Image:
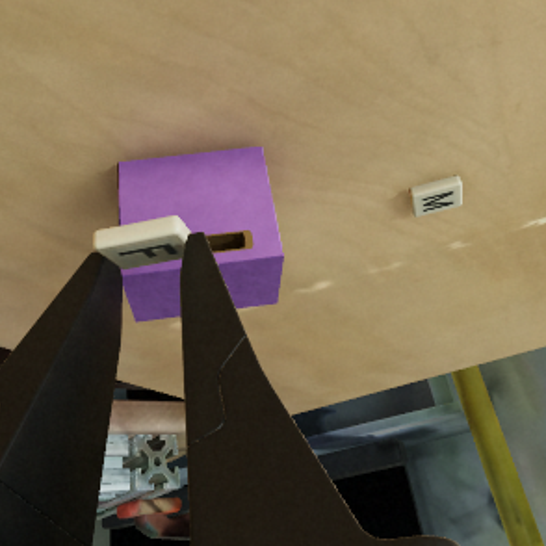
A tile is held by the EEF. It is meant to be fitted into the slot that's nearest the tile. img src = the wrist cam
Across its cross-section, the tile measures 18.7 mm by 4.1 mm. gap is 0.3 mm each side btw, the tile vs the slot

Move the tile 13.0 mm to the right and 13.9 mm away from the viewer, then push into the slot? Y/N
No. Swing the tile's back end 12° to the right and 8° away from the viewer, pivoting on its leading end. Then make that move, and slide it straight in.
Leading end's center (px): [160, 255]
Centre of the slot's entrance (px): [210, 244]
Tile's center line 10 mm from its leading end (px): [147, 243]
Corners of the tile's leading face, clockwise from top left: [121, 253], [198, 238], [200, 256], [121, 271]
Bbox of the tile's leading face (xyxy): [121, 238, 200, 271]
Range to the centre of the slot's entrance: 17.7 cm
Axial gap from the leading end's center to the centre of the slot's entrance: 26.9 mm
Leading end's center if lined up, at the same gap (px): [207, 194]
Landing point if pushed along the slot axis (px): [169, 299]
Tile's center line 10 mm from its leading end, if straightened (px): [155, 235]
